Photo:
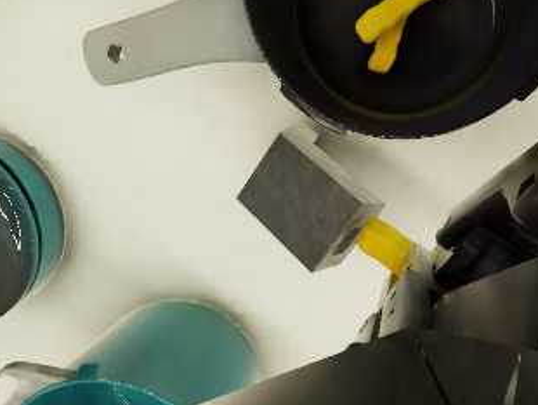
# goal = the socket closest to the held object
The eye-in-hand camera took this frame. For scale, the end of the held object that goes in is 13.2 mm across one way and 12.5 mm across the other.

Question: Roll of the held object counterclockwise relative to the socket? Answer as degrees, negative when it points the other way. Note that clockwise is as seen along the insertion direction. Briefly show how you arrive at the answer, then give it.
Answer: Across its leading end, its midline runs from [358, 235] to [368, 219]
Matched to the socket, that would run from [356, 236] to [370, 217]
So it's rolled about 24° counterclockwise
=> 24

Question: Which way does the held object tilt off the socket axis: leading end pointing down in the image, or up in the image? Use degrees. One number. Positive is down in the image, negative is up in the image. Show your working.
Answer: Leading end at [363, 227]
10 mm back along its center line: [382, 242]
If it were straight, that would be at [381, 243]
The difference has a component of 1.4 px up in the image
At about 2.51 px/mm, that's 1.4 / 2.51 = 0.6 mm
Its rear end leans asin(0.6 / 10) = 3° that way, so its leading end points down in the image
=> 3

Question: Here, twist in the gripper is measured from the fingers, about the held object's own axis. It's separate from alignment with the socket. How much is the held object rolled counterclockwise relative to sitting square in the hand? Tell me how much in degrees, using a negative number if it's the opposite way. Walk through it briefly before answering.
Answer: Across its leading end, its midline runs from [358, 235] to [368, 219]
Square in the fingers, that would run from [356, 236] to [370, 217]
So it's rolled about 24° counterclockwise
=> 24

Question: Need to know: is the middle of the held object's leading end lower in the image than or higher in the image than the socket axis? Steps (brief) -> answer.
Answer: Leading end at [363, 227], socket at [347, 241]
Gap along the axis ≈ 2.5 mm
Pushed straight in, it lands at [358, 223]
Its miss has a component of 21.0 px up in the image
Scale that way ≈ 2.42 px/mm
Offset = 21.0 / 2.42 = 8.7 mm
=> Higher

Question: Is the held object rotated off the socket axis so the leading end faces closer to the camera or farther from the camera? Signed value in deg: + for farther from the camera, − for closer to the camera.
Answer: -6

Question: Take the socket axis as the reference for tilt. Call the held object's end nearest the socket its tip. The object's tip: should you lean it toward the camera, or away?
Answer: away

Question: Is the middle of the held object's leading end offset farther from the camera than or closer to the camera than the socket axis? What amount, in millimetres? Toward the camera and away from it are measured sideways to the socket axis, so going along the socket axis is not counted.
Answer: Hard to tell from this view: somewhere between 7.0 mm closer and 6.0 mm farther. A closer look or another angle would help.

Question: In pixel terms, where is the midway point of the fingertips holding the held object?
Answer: [420, 275]

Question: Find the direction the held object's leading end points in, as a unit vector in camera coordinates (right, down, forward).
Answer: [-0.76, -0.59, 0.27]

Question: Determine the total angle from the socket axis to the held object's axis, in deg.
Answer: 6 degrees
